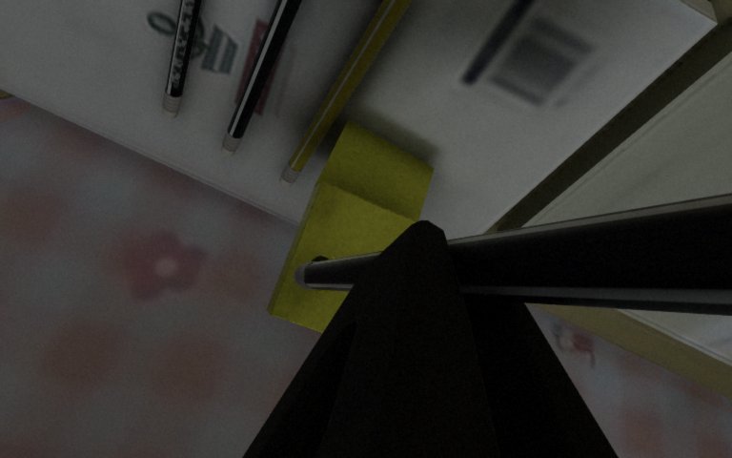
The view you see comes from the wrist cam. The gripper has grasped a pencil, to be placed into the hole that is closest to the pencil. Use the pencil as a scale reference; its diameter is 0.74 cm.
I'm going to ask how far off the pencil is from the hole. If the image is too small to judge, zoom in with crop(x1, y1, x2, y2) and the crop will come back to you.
crop(230, 200, 400, 370)
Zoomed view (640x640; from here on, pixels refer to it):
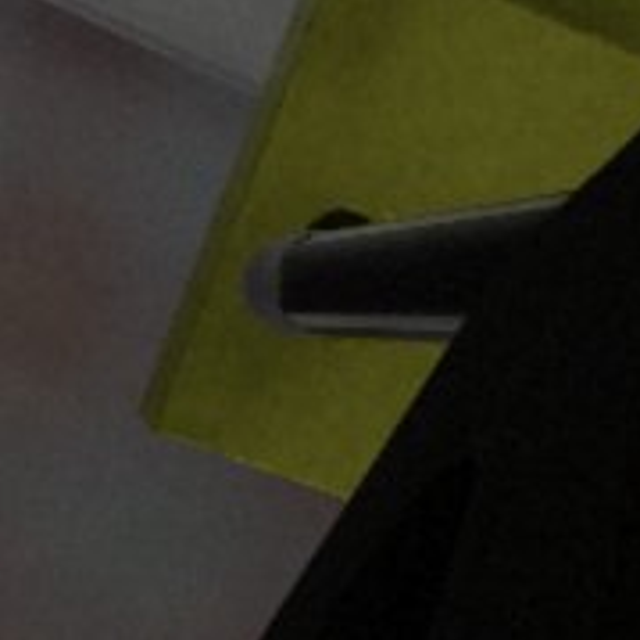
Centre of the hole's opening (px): (356, 277)
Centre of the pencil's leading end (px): (279, 285)
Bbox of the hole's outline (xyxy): [286, 206, 425, 349]
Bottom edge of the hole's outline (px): (356, 349)
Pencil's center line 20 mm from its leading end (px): (342, 282)
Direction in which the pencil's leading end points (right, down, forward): [-0.33, 0.10, 0.94]
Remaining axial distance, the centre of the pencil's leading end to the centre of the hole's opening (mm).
Can't tell exactly when looking along the axis: about 8 to 25 mm. A side view would help.
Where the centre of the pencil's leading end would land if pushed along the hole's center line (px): (256, 280)
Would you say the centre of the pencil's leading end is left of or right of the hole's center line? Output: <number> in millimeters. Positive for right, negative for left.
-8.5
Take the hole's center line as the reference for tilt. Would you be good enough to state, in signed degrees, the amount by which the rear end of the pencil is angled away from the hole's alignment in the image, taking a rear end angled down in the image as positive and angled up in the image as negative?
-2.5°
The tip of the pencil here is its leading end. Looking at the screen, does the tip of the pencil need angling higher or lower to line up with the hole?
Higher
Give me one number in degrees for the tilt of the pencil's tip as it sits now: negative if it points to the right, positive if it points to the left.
+3.1°
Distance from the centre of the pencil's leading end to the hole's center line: 8.5 mm
